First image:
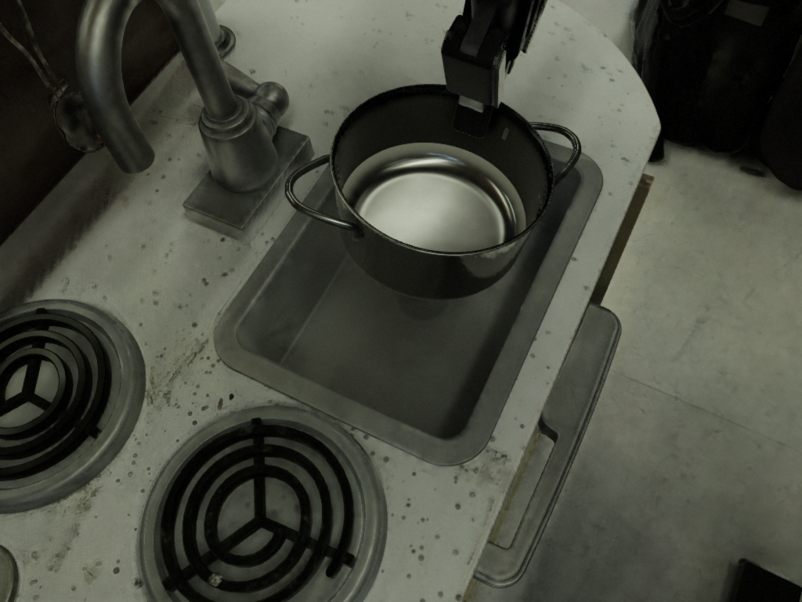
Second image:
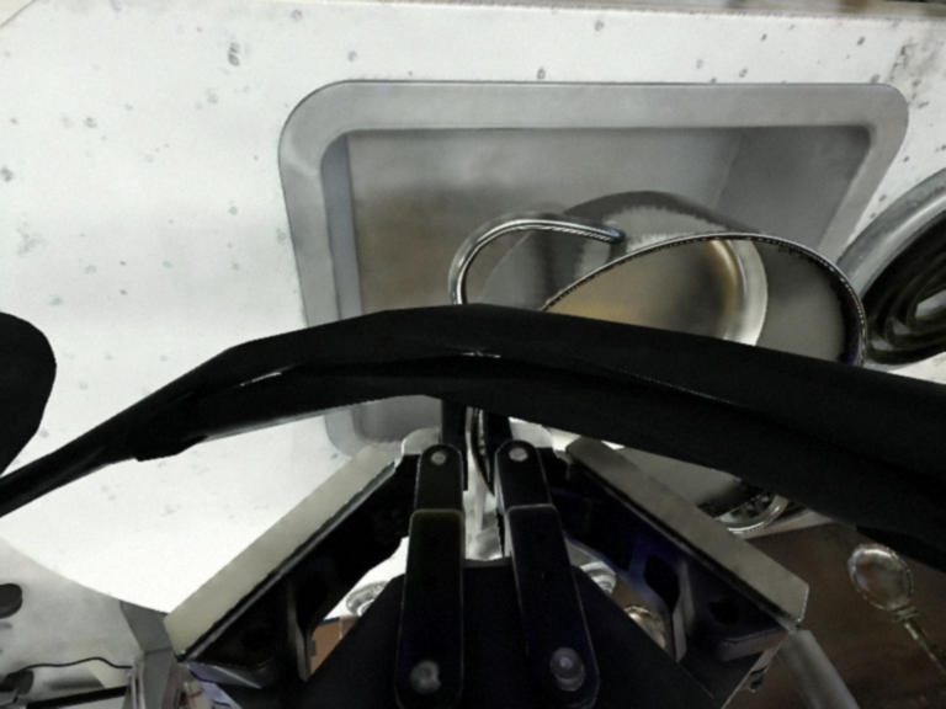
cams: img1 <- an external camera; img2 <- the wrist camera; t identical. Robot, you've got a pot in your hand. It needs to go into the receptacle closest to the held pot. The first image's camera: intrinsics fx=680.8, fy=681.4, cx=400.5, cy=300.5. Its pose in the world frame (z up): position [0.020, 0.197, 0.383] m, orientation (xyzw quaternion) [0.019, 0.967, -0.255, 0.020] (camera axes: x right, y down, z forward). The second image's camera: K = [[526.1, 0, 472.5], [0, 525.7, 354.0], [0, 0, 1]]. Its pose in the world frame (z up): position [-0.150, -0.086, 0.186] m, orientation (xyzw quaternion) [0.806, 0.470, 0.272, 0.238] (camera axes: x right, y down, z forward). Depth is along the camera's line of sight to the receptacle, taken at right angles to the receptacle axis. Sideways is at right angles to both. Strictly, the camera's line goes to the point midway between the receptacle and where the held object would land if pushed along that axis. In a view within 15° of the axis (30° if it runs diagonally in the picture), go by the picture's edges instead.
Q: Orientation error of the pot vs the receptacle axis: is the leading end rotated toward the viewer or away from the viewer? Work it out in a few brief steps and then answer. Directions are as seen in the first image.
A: If it were straight, the pot would be seen about 36° from end-on
It's seen about 39° from end-on
Its rear end leans 39 - 36 = 3° away from the viewer, so its leading end points toward the viewer
So: toward
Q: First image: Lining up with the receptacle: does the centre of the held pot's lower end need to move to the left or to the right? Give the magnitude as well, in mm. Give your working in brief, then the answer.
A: Leading end at [430, 228], receptacle at [418, 249]
Gap along the axis ≈ 23.9 mm
Pushed straight in, it lands at [430, 248]
Its miss has a component of 12.3 px to the right
Scale that way ≈ 1.49 px/mm
Offset = 12.3 / 1.49 = 8.3 mm
So: 8.3 mm left
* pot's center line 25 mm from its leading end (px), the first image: [435, 202]
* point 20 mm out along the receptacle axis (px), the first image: [417, 232]
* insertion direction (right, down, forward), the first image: [0.05, 0.49, 0.87]
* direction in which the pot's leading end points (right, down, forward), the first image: [-0.09, 0.53, 0.85]
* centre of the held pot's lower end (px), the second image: [606, 323]
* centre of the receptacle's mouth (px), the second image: [589, 304]
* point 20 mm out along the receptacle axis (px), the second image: [607, 330]
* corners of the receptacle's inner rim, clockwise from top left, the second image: [313, 130], [884, 123], [737, 398], [356, 448]
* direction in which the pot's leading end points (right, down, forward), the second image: [-0.12, -0.56, 0.82]
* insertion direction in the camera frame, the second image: [-0.21, -0.64, 0.74]
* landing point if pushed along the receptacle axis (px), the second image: [584, 292]
